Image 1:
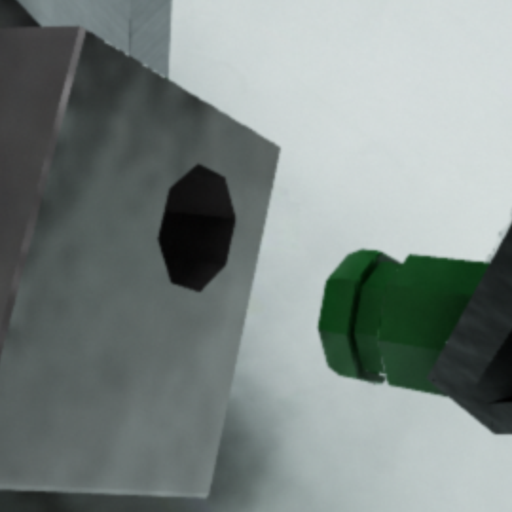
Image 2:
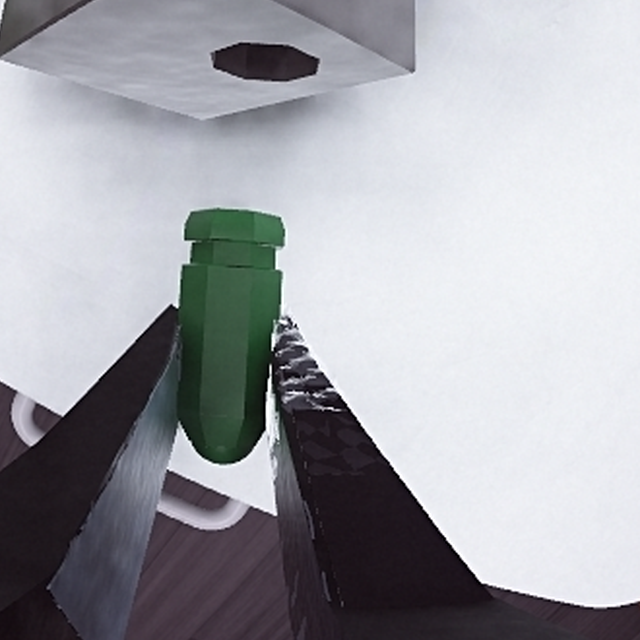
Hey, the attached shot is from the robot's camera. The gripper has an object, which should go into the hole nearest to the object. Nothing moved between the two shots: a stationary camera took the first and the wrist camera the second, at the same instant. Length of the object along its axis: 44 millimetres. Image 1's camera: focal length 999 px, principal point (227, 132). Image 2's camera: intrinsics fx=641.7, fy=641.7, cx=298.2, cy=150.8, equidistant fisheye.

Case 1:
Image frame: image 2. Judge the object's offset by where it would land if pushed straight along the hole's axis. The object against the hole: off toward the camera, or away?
away
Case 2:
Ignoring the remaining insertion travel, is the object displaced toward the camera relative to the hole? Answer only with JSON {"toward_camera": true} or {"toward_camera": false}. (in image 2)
{"toward_camera": false}
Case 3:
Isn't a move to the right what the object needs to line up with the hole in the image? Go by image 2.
Yes
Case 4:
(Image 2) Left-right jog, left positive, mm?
-3.0 mm
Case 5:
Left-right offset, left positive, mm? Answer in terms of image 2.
3.0 mm
